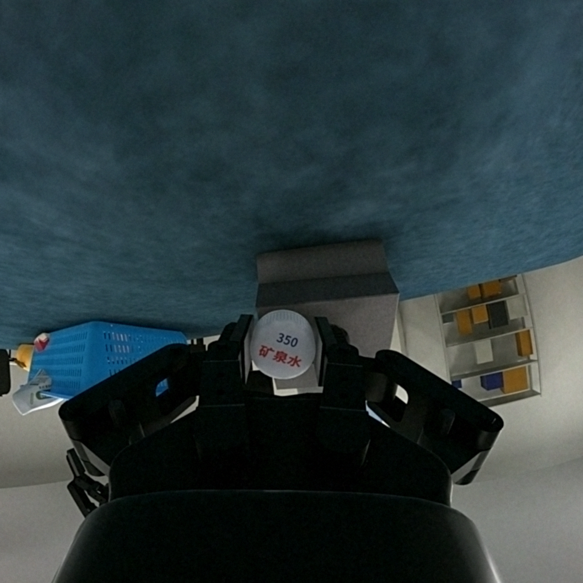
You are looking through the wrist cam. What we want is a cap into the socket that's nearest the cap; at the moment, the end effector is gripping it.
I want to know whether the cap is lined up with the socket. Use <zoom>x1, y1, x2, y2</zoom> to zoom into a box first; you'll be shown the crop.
<zoom>150, 180, 410, 440</zoom>
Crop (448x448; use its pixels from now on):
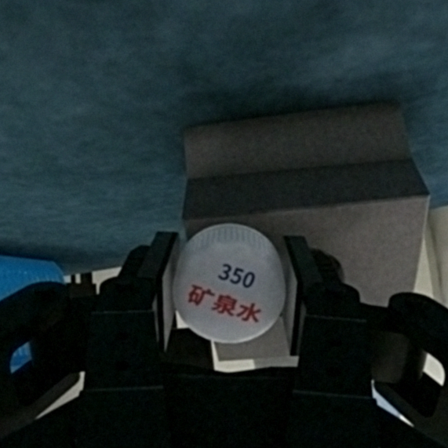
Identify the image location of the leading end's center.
(229, 273)
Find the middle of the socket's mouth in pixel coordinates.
(293, 284)
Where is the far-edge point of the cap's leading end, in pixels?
(233, 319)
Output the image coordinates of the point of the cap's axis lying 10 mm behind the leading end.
(229, 286)
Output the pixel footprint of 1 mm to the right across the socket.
2.7
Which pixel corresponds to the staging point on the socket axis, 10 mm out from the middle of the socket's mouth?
(295, 304)
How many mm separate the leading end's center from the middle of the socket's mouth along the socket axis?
16 mm
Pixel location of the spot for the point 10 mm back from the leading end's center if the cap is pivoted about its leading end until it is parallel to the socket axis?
(228, 297)
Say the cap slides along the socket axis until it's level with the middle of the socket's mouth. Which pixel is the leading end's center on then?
(230, 239)
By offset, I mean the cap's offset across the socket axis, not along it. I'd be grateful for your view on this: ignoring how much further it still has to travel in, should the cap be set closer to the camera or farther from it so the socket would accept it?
farther
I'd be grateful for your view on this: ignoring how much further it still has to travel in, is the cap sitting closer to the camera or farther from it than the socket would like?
closer
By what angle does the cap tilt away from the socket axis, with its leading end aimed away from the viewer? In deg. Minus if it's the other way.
24
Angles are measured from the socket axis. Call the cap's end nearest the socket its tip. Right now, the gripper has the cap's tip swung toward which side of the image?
Left
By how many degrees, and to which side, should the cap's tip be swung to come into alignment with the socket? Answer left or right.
2 degrees, right
